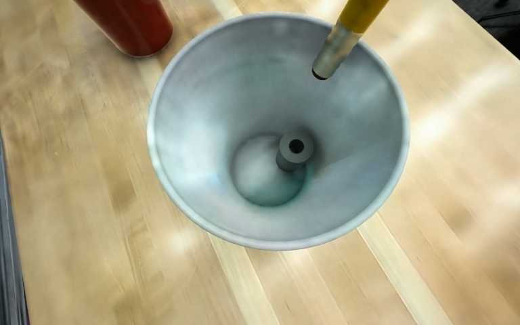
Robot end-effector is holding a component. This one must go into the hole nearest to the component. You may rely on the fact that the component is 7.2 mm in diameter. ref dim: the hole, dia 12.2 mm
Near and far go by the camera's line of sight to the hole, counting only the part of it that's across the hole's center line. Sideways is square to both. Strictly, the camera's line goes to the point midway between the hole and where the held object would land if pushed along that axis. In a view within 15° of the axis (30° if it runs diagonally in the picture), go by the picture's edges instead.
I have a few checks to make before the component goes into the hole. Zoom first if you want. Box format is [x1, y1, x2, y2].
[210, 0, 410, 200]
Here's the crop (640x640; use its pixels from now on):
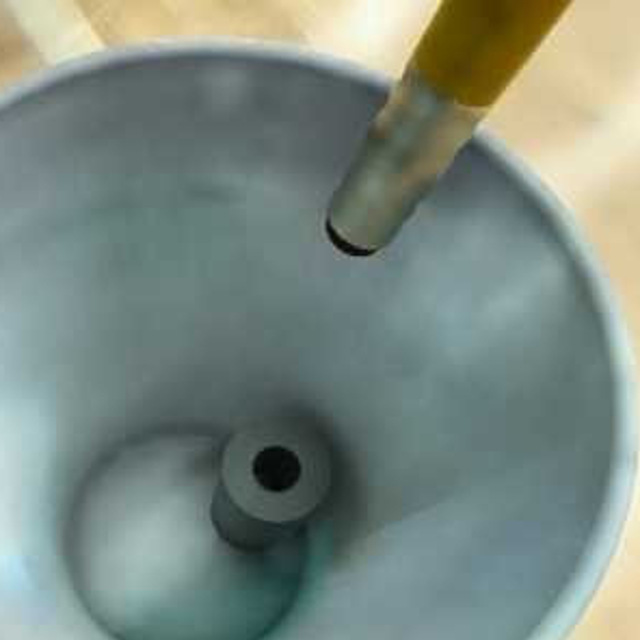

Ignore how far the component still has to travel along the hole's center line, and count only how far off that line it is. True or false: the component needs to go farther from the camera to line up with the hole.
True

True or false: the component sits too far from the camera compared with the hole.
False

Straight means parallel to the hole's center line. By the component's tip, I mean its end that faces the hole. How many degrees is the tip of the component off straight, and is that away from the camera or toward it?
9°, toward the camera

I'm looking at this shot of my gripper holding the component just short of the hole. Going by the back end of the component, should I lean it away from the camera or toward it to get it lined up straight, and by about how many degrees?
Toward the camera, 9°

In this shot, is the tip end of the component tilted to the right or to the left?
It's tilted to the left.

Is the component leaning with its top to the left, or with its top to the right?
Top to the right
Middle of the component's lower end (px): (350, 236)
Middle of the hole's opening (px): (276, 468)
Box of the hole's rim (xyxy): [252, 446, 300, 491]
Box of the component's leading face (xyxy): [321, 211, 379, 261]
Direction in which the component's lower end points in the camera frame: [-0.18, 0.29, 0.94]
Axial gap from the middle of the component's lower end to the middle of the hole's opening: 82 mm
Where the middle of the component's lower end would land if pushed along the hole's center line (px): (245, 483)
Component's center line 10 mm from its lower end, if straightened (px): (390, 142)
